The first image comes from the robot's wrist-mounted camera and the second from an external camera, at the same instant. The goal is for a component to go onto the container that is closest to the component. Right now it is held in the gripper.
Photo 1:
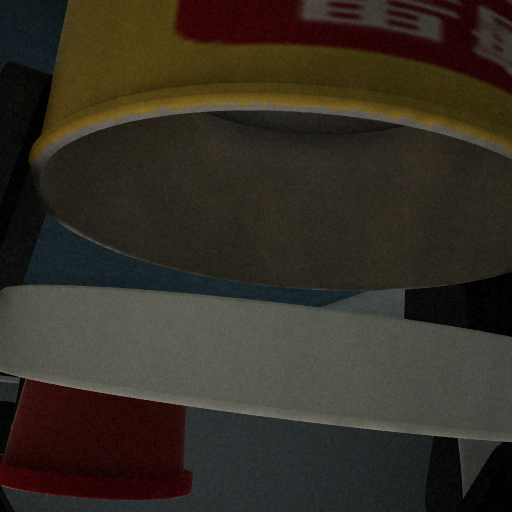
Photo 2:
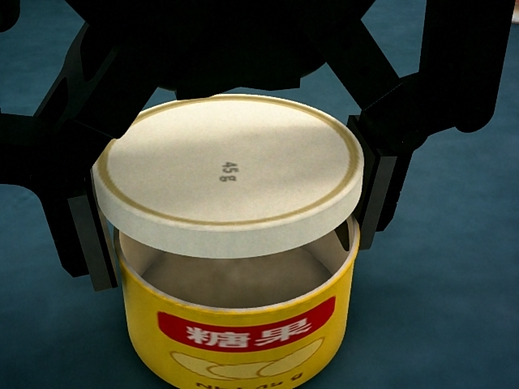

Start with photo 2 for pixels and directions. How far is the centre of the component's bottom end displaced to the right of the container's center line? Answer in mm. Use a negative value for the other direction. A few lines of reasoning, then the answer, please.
Leading end at (229, 178), container at (237, 222)
Gap along the axis ≈ 13.1 mm
Pushed straight on, it lands at (229, 213)
Its miss has a component of 7.1 px to the left
Scale that way ≈ 3.39 px/mm
Offset = 7.1 / 3.39 = 2.1 mm
Answer: -2.1

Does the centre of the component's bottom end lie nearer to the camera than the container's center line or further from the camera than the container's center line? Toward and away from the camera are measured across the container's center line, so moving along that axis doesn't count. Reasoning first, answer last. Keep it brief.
Photo 2: leading end at (229, 178), container at (237, 222)
Photo 1: leading end at (283, 331), container at (293, 234)
Let g be the gap along the axis, d the offset away from photo 2's camera, and s the offset to the right in photo 2
s ≈ -2.1 mm
In photo 2 it looks 12.8 mm out along the axis: 0.77 g + 0.64 d = 12.8
In photo 1 it looks 13.9 mm out along the axis: 0.95 g + 0.26 d - 0.15 s = 13.9
Solving: g = 13.2 mm, d = 4.2 mm
Answer: Further

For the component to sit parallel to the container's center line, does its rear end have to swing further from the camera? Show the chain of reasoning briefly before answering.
Leading end at (229, 178)
10 mm back along its center line: (228, 147)
If it were straight, that would be at (229, 149)
The difference has a component of 1.7 px further from the camera
At about 2.01 px/mm, that's 1.7 / 2.01 = 0.8 mm
Its rear end leans asin(0.8 / 10) = 5° that way, so its leading end points nearer to the camera
Answer: No
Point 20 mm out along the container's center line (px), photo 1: (281, 379)
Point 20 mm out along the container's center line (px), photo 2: (236, 167)
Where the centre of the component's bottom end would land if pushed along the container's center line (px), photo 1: (290, 244)

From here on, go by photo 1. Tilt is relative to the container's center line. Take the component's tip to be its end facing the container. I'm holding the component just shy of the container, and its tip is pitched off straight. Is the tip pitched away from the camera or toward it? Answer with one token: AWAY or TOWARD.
TOWARD

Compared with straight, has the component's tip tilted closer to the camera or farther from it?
Closer to the camera.

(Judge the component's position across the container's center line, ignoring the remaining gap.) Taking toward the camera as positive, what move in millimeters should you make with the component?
4.8 mm

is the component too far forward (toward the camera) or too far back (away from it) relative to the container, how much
too far back, 4.8 mm
